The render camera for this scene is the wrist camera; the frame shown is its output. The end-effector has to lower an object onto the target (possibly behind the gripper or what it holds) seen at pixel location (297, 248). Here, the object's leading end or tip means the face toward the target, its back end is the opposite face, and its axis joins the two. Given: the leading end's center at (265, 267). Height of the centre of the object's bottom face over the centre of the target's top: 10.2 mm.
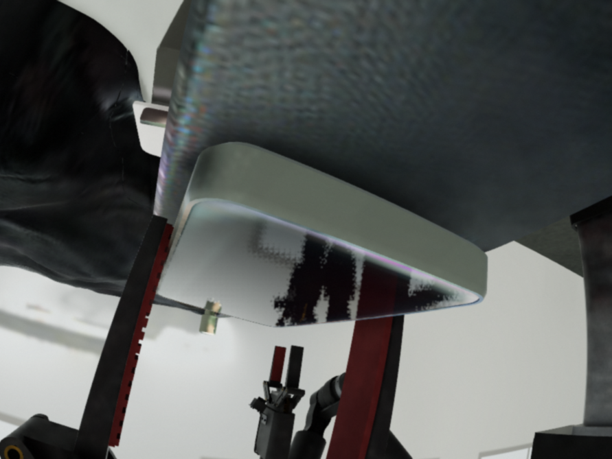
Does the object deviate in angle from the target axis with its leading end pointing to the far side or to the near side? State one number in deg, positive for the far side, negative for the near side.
-1
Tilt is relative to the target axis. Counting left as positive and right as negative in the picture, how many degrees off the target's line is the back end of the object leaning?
4°
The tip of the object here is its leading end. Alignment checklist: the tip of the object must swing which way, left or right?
left
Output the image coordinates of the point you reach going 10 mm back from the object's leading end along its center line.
(260, 290)
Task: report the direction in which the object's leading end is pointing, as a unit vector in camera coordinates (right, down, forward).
[0.22, -0.94, 0.27]
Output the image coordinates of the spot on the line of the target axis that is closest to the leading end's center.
(295, 271)
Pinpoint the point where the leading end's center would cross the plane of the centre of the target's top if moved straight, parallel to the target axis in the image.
(269, 243)
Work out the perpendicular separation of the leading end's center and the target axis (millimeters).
12
